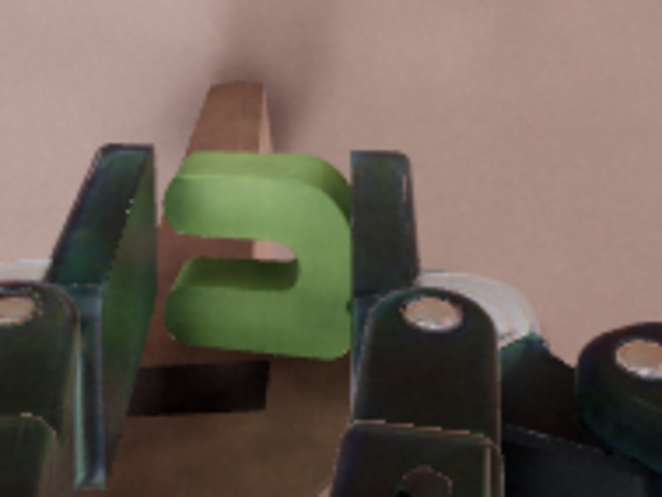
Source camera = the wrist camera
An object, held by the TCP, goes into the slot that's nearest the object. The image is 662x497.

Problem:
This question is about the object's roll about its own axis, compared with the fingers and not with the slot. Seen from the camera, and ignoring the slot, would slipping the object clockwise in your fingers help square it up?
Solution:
No

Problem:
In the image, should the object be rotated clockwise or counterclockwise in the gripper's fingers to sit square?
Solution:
counterclockwise

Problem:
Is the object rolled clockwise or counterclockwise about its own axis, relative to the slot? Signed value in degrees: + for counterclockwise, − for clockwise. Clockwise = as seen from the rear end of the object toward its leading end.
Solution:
-4.8

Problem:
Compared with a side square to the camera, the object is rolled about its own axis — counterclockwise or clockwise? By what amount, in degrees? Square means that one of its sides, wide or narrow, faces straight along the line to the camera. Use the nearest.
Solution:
clockwise, 11.3°

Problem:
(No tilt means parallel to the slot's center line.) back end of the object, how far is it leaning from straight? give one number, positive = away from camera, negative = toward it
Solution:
+8.3°
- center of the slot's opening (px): (170, 389)
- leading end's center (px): (269, 339)
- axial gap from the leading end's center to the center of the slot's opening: 5.7 mm
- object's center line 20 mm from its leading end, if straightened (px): (251, 202)
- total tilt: 9.6°
